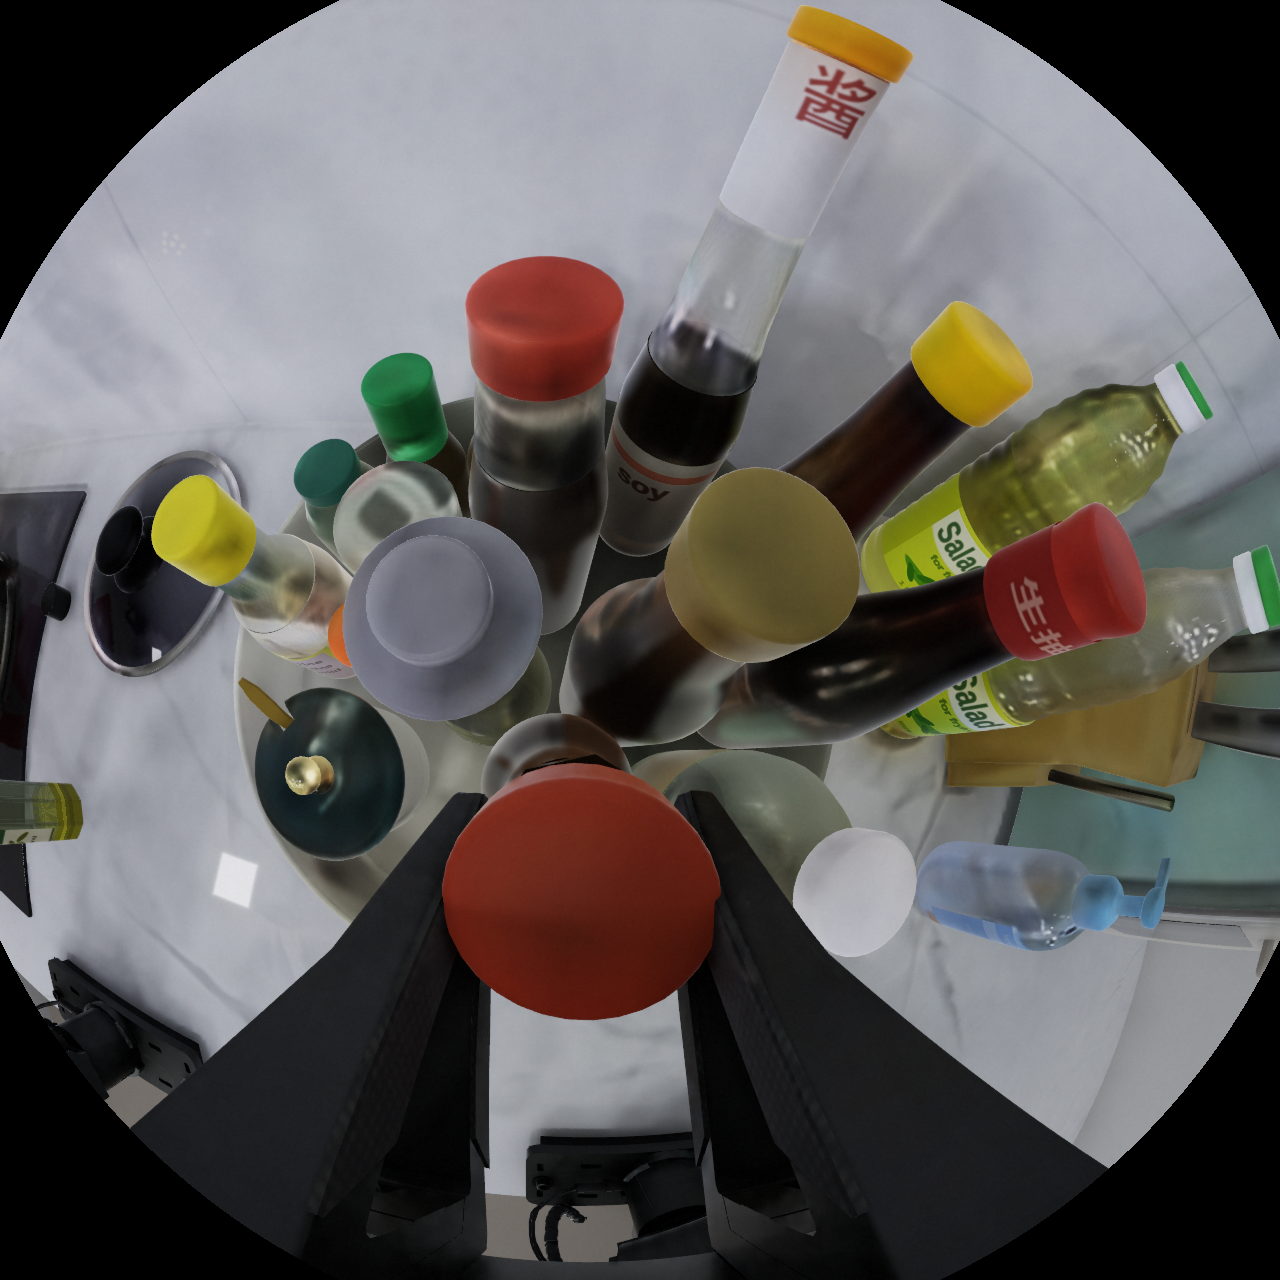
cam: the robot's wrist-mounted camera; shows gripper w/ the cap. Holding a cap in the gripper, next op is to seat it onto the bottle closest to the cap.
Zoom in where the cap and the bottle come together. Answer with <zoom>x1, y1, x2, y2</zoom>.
<zoom>430, 640, 850, 1060</zoom>
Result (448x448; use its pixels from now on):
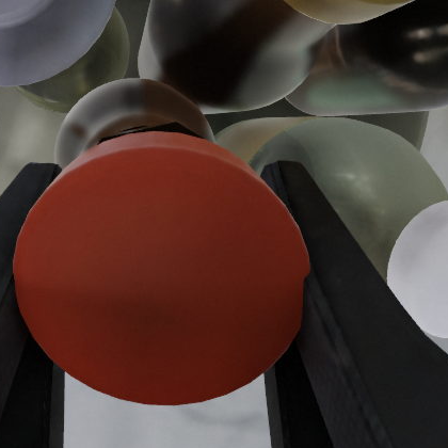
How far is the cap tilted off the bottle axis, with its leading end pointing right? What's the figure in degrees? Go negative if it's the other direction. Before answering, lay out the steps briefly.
Leading end at (161, 247)
10 mm back along its center line: (163, 279)
If it were straight, that would be at (169, 269)
The difference has a component of 6.3 px left
At about 9.6 px/mm, that's 6.3 / 9.6 = 0.7 mm
Its rear end leans asin(0.7 / 10) = 4° that way, so its leading end points right
Final answer: +4
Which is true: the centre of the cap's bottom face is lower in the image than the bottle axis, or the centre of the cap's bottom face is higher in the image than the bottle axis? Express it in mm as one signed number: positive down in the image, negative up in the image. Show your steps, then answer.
Leading end at (161, 247), bottle at (161, 219)
Gap along the axis ≈ 2.0 mm
Pushed straight on, it lands at (160, 243)
Its miss has a component of 23.9 px down in the image
Scale that way ≈ 7.54 px/mm
Offset = 23.9 / 7.54 = 3.2 mm
Final answer: +3.2
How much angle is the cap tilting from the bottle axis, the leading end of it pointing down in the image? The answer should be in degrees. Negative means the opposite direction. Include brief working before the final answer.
Leading end at (161, 247)
10 mm back along its center line: (163, 279)
If it were straight, that would be at (169, 269)
The difference has a component of 10.7 px down in the image
At about 8.81 px/mm, that's 10.7 / 8.81 = 1.2 mm
Its rear end leans asin(1.2 / 10) = 7° that way, so its leading end points up in the image
Final answer: -7
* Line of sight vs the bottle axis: 12°
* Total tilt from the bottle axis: 8°
